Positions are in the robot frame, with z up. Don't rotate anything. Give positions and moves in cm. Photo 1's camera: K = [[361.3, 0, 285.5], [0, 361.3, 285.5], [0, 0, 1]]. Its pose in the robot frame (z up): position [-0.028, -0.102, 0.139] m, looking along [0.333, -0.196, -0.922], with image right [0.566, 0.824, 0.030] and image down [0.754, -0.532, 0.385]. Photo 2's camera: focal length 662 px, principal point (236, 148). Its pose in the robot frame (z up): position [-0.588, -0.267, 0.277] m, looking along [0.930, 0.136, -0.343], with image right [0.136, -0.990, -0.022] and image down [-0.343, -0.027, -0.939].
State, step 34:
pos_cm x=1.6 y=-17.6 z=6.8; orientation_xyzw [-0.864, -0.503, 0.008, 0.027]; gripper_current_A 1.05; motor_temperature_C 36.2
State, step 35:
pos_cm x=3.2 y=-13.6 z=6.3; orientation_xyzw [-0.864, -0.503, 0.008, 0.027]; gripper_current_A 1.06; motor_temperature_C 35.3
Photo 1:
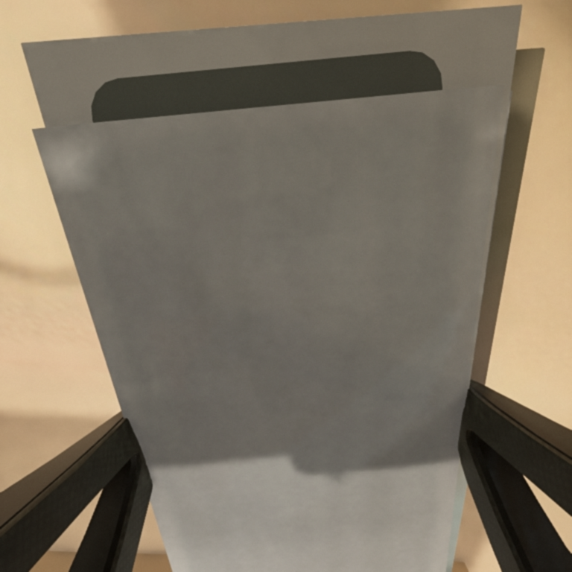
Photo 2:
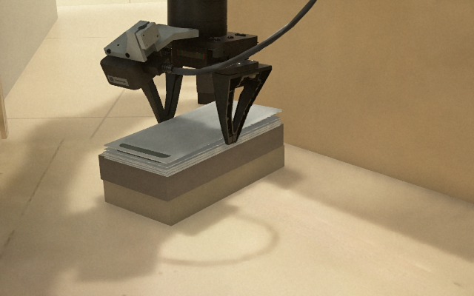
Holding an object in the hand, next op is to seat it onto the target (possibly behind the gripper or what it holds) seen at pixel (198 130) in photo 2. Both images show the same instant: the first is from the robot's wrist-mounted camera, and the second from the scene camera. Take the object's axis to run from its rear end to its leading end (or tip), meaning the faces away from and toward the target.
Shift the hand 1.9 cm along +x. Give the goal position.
x=5.1 y=-13.6 z=6.3

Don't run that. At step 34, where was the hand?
x=1.6 y=-17.6 z=6.8
